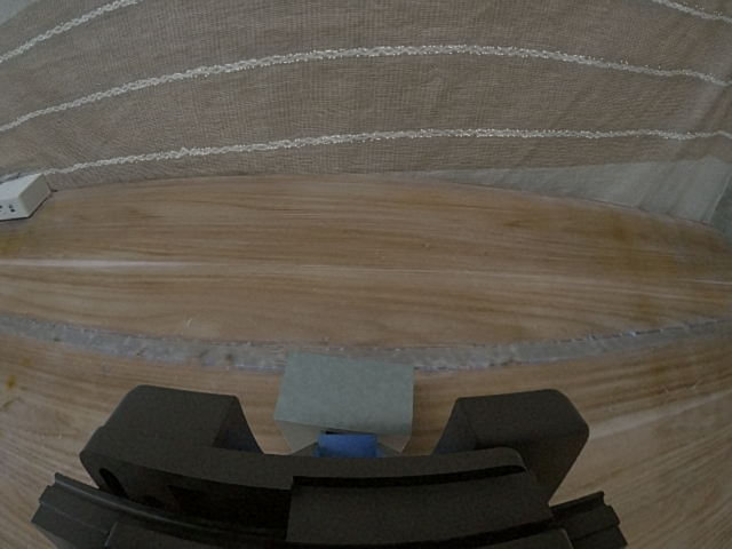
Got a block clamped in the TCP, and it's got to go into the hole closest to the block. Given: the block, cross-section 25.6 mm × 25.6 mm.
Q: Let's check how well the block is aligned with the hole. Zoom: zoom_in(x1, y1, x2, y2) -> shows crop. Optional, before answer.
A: zoom_in(290, 360, 410, 480)
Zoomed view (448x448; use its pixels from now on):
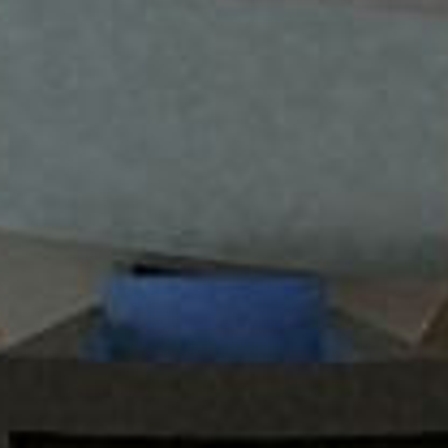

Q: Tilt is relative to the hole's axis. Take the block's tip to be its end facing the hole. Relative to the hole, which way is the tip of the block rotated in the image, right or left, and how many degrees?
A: Left, 7 degrees

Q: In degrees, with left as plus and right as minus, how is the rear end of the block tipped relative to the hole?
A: -7°

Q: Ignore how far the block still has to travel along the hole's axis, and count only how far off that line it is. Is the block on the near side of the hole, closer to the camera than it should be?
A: Yes

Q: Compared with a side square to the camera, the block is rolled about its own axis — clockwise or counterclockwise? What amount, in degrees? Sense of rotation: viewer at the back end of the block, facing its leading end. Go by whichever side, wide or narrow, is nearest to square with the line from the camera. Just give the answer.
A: 1 degree counterclockwise

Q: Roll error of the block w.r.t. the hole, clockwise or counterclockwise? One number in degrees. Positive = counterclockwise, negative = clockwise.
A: +1
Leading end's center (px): (216,302)
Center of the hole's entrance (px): (216,301)
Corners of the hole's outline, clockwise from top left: (112,259), (323,285), (308,335), (124,313)
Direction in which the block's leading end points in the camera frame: [-0.02, -0.73, 0.68]
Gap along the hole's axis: 4.1 mm
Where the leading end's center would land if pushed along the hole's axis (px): (220,272)
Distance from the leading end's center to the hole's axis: 14.1 mm
